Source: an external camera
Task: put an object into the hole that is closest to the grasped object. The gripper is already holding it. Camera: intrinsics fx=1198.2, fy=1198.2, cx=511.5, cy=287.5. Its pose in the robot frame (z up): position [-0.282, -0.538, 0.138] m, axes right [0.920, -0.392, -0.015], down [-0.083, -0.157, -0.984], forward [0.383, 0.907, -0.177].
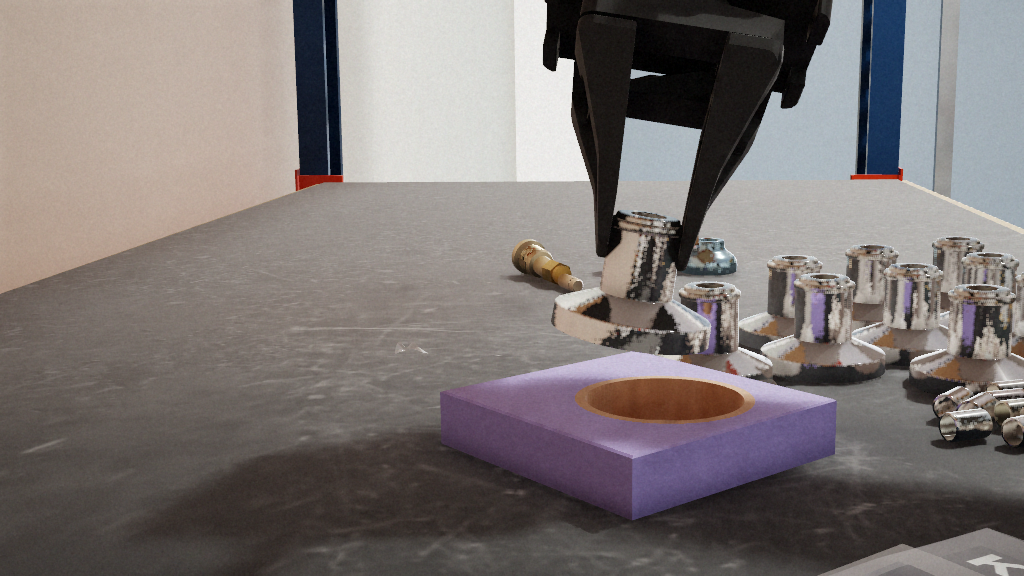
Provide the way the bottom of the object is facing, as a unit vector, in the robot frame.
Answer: [-0.14, 0.08, -0.99]
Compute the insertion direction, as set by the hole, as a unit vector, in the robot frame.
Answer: [0.00, 0.00, -1.00]
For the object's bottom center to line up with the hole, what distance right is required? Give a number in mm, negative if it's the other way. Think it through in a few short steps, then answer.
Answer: Bottom at [629, 333], hole at [664, 398]
Gap along the axis ≈ 24.9 mm
Pushed straight in, it lands at [629, 400]
Its miss has a component of 35.2 px left
Scale that way ≈ 2.78 px/mm
Offset = 35.2 / 2.78 = 12.7 mm
=> 12.7
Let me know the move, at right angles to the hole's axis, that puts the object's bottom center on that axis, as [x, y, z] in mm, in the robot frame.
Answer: [13.2, -2.4, 0.0]
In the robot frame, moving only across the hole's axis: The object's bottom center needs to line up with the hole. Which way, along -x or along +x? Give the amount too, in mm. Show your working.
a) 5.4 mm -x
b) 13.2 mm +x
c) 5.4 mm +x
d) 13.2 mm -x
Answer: Move right ≈ 12.7 mm, along [0.87, -0.49, 0.00]
Move to the far side ≈ 4.4 mm, along [0.49, 0.87, 0.00]
x: 12.7 × 0.87 + 4.4 × 0.49 = 13.2 mm
=> b
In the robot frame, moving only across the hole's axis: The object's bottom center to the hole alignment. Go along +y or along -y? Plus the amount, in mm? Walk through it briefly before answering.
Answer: Move right ≈ 12.7 mm, along [0.87, -0.49, 0.00]
Move to the far side ≈ 4.4 mm, along [0.49, 0.87, 0.00]
y: 12.7 × -0.49 + 4.4 × 0.87 = -2.4 mm
=> 2.4 mm -y
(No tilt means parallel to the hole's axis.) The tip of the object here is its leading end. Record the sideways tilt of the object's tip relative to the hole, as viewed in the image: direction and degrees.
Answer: Left, 9°
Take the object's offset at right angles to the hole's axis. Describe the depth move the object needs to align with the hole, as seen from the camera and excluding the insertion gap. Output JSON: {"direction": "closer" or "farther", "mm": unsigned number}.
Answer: {"direction": "farther", "mm": 4.4}
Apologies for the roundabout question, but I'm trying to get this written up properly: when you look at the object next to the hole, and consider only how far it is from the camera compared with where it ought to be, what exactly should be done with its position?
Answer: Move it farther from the camera
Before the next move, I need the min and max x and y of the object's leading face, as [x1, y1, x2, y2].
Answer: [551, 313, 707, 355]
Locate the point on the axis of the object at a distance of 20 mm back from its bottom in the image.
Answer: [638, 278]
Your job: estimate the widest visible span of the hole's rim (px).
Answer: 159
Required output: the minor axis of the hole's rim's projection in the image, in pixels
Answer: 42
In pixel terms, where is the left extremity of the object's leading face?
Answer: [551, 320]
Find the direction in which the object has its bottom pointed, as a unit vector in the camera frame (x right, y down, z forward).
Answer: [-0.15, 0.97, 0.19]
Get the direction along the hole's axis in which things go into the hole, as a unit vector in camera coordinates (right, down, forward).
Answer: [0.02, 0.98, 0.18]
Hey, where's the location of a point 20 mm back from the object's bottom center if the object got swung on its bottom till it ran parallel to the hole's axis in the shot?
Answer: [629, 278]
